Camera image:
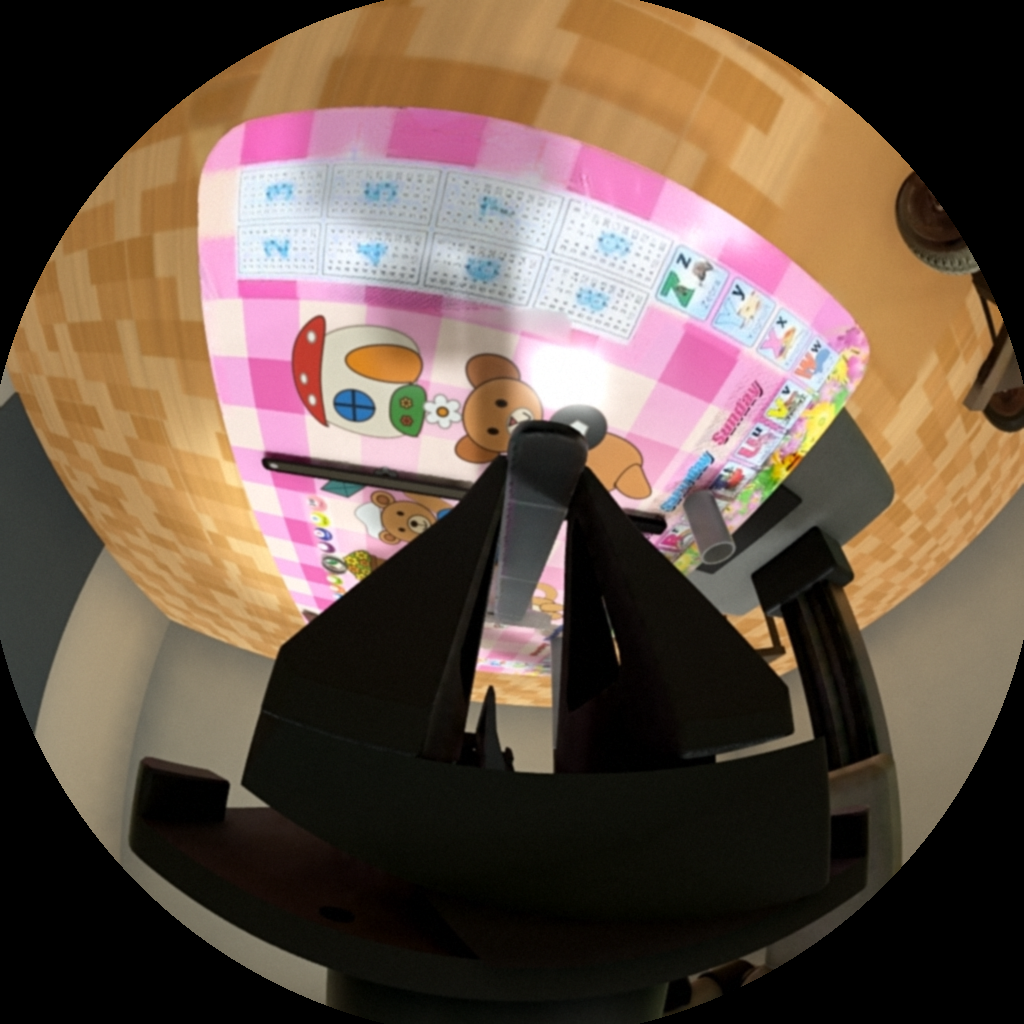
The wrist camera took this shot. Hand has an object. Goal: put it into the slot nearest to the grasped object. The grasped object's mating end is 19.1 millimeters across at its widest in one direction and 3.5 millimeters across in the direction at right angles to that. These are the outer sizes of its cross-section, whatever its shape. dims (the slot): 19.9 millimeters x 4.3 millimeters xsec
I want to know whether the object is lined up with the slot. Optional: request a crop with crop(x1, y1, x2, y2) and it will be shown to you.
crop(450, 560, 560, 670)
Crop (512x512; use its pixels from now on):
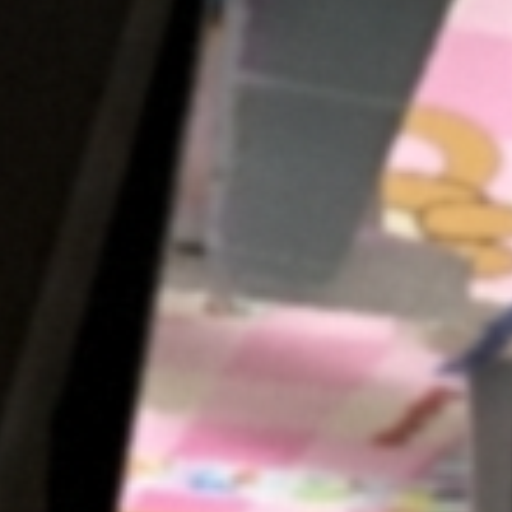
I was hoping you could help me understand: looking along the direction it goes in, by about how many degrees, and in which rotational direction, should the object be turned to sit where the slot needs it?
5° counterclockwise
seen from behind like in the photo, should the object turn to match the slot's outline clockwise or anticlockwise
anticlockwise
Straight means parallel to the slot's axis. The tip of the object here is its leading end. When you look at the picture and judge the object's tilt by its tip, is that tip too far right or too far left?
The tip is too far right.
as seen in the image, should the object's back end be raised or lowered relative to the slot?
it should be lowered.
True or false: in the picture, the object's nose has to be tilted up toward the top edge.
True
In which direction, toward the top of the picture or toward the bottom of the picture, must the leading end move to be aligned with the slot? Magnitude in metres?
0.0013 m up
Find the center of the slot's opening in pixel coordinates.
[237, 263]
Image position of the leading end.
[268, 272]
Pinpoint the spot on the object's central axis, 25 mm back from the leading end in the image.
[279, 229]
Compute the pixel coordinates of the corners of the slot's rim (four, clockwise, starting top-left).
[172, 239], [305, 257], [301, 285], [168, 268]
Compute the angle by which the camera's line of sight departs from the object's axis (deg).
14
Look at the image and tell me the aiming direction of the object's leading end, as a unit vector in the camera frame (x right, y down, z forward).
[-0.07, 0.50, 0.86]
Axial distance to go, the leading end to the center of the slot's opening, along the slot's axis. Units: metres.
Hard to tell when looking along the axis: about 0.0000 to 0.0110 m. A side view would help.
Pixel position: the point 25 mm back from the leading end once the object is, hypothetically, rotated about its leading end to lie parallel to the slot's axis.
[307, 291]
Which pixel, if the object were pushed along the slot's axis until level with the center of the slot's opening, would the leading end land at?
[265, 271]
